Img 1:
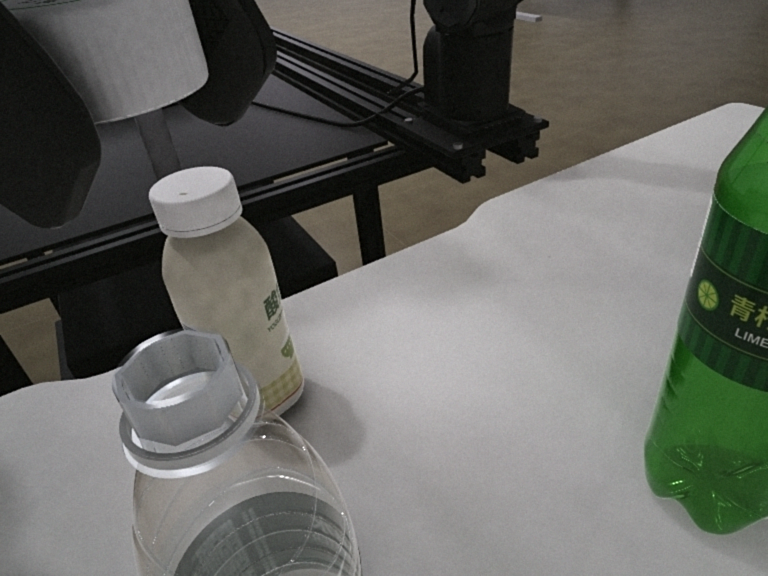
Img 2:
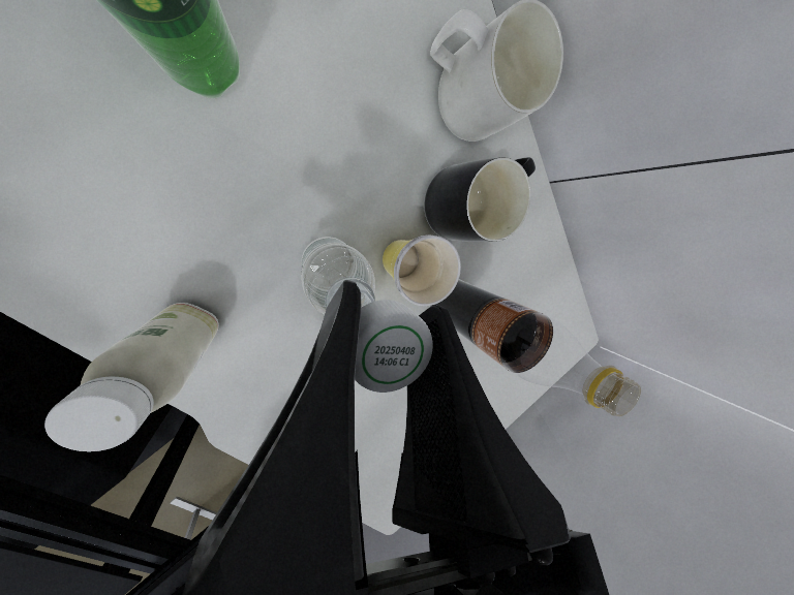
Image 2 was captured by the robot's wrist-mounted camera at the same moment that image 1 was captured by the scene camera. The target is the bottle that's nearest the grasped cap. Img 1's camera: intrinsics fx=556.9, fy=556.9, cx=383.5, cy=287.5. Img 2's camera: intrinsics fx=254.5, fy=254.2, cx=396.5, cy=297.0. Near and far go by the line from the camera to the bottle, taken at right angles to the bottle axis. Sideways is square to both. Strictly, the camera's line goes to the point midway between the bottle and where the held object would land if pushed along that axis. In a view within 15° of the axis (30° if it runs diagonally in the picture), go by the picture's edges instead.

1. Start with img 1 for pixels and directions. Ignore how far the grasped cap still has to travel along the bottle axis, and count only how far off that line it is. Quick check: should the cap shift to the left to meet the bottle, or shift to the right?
It should shift to the left.
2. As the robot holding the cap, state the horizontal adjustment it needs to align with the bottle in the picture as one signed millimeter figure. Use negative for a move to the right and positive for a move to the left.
+8.0 mm
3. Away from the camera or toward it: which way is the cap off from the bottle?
toward
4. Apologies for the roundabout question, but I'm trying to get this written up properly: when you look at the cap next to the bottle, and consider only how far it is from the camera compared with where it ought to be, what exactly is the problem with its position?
It's too close to the camera
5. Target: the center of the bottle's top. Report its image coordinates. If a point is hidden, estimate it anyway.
(171, 364)
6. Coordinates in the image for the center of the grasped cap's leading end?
(109, 94)
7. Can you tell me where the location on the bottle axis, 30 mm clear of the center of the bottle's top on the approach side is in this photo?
(119, 248)
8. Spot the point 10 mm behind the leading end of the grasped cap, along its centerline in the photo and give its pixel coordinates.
(82, 25)
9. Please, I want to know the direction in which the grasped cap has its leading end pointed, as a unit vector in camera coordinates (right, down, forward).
[0.10, 0.80, 0.59]
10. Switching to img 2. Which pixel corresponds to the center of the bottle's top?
(355, 309)
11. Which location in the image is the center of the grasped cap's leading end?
(381, 337)
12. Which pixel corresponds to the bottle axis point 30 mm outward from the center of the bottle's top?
(367, 329)
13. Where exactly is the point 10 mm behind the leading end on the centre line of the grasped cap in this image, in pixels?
(390, 349)
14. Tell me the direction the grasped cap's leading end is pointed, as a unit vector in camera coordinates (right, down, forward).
[-0.34, -0.30, 0.89]
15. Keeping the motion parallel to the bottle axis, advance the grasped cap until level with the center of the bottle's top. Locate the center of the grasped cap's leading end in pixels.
(353, 294)
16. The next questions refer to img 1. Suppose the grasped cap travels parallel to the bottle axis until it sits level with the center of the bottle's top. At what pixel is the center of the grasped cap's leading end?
(212, 361)
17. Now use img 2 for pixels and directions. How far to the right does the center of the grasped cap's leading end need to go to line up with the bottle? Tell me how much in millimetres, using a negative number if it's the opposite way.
0.7
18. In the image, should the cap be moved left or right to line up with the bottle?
Right
